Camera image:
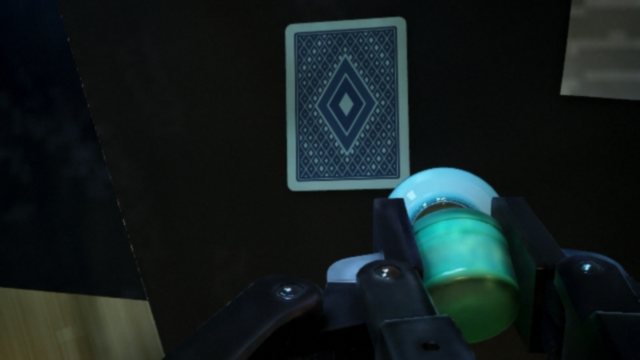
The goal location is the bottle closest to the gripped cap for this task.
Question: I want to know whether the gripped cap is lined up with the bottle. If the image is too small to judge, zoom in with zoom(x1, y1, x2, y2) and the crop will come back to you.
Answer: zoom(330, 150, 520, 340)
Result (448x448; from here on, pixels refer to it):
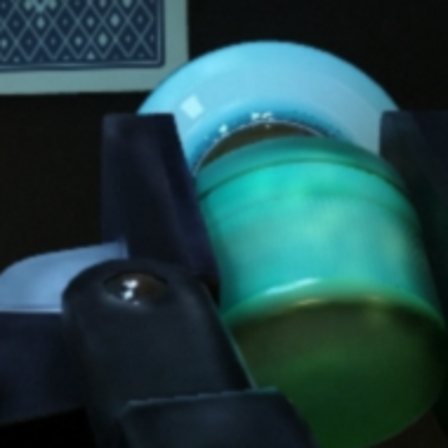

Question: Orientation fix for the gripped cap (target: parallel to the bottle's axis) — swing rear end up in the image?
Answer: Yes

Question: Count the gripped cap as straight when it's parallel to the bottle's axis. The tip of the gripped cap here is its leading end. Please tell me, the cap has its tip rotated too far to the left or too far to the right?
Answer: Too far to the left.

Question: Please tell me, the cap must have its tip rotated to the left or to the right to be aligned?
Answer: To the right.
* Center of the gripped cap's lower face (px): (286, 226)
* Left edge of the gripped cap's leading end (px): (161, 237)
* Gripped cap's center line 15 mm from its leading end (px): (312, 338)
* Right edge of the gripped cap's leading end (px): (413, 216)
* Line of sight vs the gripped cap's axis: 46.1 degrees
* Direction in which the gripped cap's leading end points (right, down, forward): [-0.01, -0.63, 0.77]

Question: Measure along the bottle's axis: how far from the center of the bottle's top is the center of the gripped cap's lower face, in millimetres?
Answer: Hard to tell when looking along the axis: about 1 to 20 mm. A look from the side would help.
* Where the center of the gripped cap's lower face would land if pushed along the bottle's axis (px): (282, 218)
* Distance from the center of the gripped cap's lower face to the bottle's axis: 0.2 mm
